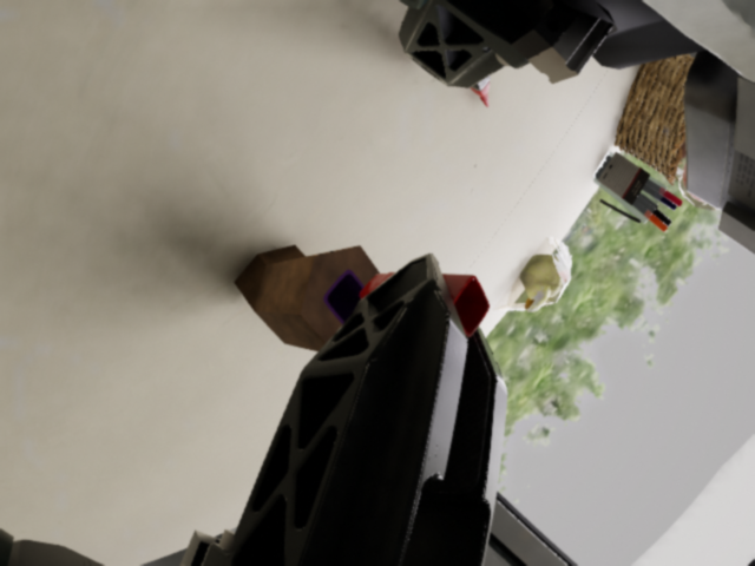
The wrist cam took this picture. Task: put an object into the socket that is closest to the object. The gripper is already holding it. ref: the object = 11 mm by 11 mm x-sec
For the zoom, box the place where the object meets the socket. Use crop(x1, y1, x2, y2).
crop(240, 180, 500, 440)
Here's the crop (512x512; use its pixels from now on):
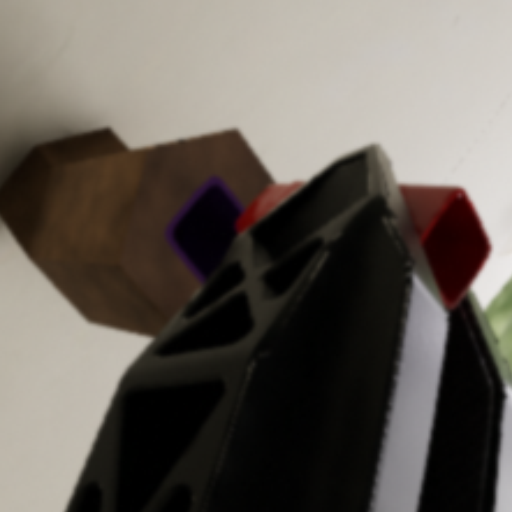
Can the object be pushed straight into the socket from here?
Not yet. Swing the object's back end 5° toward the top of the picture and 3° to the far side, pivoting on its leading end. Shift the object 1.0 mm toward the bottom of the picture and 1.5 mm to the near side. Then push it straight in.
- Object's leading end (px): (267, 226)
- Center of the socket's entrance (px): (214, 234)
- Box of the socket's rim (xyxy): [167, 178, 257, 289]
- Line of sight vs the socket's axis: 36°
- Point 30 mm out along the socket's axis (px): (353, 232)
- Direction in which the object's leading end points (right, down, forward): [-0.60, -0.04, 0.80]
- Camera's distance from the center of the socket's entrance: 11.2 cm
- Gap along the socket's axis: 11.3 mm
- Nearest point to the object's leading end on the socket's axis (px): (260, 233)
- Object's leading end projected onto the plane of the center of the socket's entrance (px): (222, 227)
